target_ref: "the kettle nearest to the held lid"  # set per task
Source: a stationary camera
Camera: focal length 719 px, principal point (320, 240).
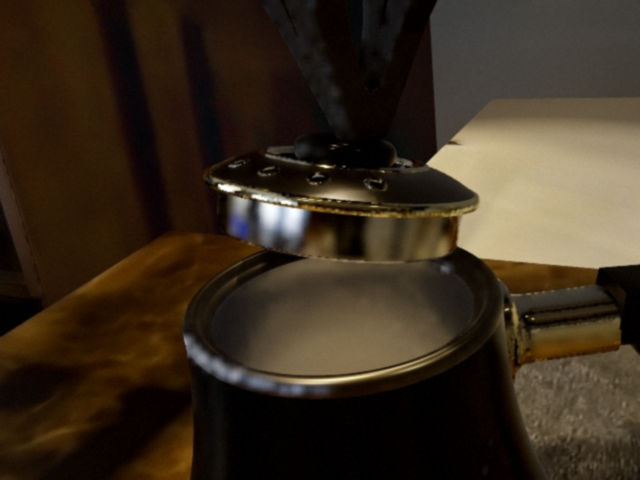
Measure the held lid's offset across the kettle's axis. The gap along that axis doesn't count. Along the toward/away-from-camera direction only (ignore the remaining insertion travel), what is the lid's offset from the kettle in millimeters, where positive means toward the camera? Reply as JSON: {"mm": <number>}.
{"mm": -9.5}
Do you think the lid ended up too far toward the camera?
No
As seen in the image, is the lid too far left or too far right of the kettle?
Too far right
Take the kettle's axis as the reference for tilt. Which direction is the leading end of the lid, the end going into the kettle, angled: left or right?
left
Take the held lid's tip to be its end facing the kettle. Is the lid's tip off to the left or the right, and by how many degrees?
The left, 12.1°
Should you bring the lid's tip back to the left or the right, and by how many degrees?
The right, 12.1°
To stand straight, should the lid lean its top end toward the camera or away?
toward
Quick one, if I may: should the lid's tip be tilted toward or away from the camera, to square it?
Away
